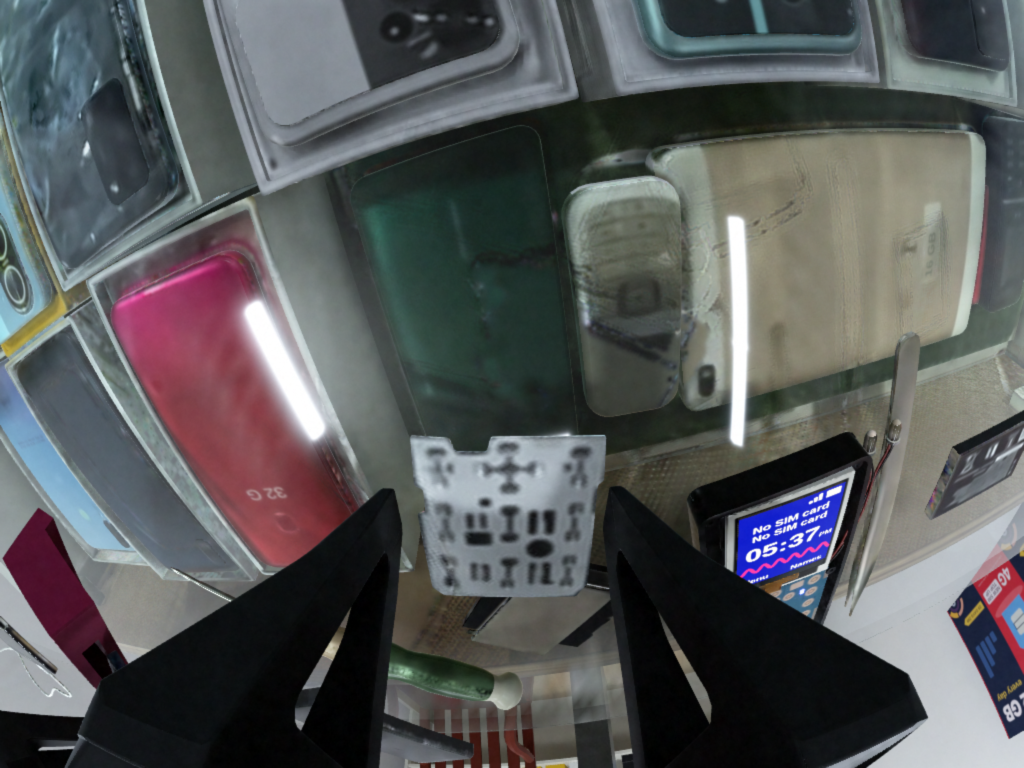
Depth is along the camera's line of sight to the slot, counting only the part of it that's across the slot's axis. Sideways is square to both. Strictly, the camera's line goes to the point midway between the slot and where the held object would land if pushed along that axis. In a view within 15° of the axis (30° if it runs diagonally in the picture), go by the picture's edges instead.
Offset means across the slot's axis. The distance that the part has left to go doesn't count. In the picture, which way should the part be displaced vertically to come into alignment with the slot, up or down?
Down
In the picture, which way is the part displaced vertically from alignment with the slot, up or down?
Up
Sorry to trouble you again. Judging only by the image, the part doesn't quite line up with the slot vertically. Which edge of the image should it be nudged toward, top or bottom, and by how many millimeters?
Bottom, 3.7 mm
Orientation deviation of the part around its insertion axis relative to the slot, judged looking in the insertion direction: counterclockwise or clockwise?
clockwise
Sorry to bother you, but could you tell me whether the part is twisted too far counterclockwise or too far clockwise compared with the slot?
Clockwise
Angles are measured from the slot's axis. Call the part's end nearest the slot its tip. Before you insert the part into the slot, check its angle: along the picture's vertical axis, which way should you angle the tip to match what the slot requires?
Down
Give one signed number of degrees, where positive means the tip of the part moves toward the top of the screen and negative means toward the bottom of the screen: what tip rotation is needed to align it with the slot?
-7
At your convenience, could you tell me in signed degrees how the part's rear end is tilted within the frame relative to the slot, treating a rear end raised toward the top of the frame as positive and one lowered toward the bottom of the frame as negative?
-7°
